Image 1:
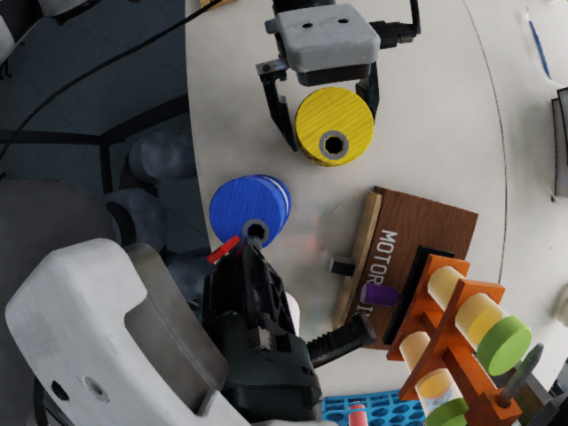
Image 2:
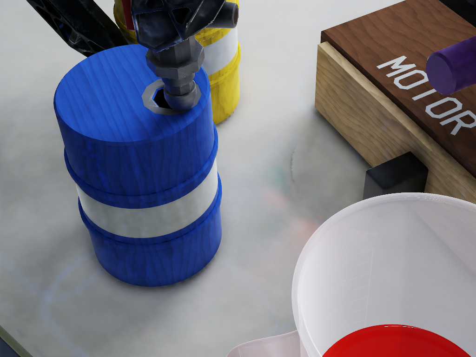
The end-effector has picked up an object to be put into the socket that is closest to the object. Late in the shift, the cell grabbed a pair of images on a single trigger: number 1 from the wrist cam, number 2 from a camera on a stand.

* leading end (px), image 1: [254, 241]
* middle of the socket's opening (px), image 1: [255, 232]
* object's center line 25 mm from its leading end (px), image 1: [246, 251]
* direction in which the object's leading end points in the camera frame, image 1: [0.13, -0.17, 0.98]
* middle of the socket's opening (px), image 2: [171, 95]
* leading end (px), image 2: [181, 102]
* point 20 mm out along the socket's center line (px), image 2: [165, 52]
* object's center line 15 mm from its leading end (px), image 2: [177, 71]
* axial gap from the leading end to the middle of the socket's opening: 1.0 mm
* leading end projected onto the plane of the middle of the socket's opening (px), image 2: [181, 104]
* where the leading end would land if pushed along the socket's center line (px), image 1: [255, 241]
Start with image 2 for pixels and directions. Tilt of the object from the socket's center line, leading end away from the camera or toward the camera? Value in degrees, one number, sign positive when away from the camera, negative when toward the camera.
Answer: 0.0
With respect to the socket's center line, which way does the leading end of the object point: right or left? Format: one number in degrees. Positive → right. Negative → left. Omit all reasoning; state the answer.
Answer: 0.8
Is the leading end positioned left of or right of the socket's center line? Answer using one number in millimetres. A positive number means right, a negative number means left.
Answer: 3.4
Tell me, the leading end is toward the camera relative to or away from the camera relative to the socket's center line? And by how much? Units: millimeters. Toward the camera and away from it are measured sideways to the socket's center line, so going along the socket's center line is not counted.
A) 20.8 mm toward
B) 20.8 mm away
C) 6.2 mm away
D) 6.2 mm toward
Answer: D
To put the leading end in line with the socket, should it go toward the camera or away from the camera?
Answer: away
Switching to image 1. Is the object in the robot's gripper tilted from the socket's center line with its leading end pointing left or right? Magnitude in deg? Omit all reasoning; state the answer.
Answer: right, 0.7°
